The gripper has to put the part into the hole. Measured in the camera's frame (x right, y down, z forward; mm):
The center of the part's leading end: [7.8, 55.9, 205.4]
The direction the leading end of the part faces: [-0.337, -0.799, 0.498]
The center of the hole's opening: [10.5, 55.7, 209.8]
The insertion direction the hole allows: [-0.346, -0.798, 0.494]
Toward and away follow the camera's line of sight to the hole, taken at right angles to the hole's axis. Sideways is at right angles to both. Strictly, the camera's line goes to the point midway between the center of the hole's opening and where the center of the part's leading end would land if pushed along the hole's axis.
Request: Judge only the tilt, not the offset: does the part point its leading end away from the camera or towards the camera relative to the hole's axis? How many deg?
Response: 0°
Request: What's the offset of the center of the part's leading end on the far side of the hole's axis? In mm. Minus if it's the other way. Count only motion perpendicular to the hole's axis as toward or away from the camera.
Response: -4.1
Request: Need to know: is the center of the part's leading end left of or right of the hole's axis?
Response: Left
